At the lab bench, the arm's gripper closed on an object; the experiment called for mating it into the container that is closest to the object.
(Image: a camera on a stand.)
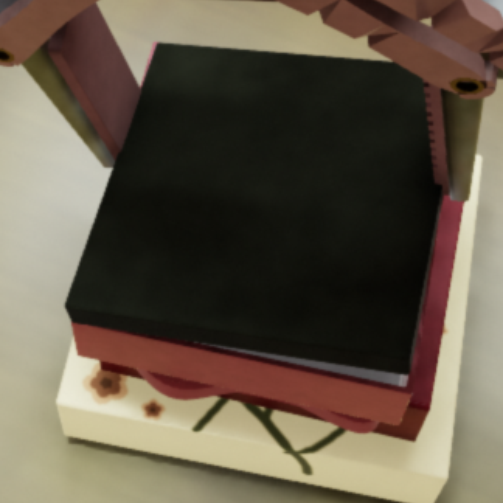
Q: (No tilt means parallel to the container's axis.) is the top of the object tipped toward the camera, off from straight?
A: no
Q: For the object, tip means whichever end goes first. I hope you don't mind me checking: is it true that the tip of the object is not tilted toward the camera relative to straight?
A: No
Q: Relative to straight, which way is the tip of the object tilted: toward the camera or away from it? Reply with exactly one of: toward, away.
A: toward
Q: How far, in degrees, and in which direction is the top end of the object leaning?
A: 9° to the left
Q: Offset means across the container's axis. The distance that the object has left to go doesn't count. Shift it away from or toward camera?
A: Away
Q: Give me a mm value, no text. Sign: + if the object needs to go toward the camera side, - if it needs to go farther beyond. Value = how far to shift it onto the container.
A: -8
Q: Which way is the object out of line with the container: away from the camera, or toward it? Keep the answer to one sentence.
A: It is out of line toward the camera.
